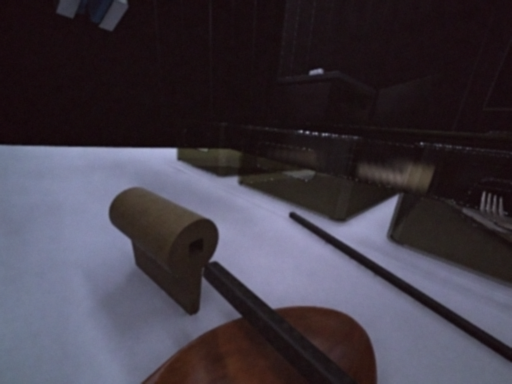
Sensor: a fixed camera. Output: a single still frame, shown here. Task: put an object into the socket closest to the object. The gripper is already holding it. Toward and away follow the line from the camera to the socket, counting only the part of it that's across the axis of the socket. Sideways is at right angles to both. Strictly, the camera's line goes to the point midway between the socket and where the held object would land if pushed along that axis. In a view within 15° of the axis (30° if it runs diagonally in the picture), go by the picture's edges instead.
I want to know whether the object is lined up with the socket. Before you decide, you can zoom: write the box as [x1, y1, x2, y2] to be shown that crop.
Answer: [160, 210, 260, 310]
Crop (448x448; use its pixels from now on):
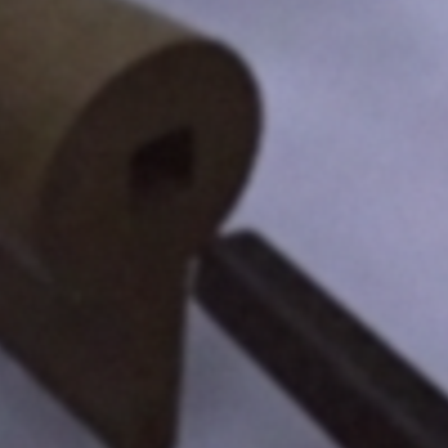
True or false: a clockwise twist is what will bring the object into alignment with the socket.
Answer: False
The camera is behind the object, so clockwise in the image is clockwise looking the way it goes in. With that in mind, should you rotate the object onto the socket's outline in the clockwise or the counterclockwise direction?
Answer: Rotate it in the counterclockwise direction.
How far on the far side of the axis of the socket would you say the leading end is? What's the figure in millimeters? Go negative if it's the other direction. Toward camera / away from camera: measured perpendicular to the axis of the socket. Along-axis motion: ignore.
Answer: +3.7
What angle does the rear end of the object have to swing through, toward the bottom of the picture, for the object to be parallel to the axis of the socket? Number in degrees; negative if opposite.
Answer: -6.1
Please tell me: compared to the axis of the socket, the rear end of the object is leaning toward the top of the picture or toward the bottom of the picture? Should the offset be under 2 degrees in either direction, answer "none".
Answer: down
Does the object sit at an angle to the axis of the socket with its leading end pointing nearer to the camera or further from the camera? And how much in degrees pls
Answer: further, 3.2 degrees
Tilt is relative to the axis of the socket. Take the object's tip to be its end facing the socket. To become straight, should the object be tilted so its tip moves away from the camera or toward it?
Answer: It should be tilted so its tip moves toward the camera.
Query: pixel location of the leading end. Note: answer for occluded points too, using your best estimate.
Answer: [217, 257]
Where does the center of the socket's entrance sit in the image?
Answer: [162, 170]
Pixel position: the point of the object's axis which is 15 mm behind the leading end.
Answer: [340, 372]
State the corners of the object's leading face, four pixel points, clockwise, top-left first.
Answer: [195, 233], [252, 219], [237, 280], [179, 297]
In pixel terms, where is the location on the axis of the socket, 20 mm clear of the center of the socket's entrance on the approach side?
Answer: [344, 284]
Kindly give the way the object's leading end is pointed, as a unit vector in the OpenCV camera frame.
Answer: [-0.71, -0.30, 0.63]
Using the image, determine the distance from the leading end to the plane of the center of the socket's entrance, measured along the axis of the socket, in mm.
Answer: 6.7 mm
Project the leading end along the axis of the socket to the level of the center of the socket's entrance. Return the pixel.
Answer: [163, 221]
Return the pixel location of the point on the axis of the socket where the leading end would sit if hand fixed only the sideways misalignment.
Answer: [217, 205]
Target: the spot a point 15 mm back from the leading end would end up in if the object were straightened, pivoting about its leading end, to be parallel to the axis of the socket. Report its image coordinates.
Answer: [358, 353]
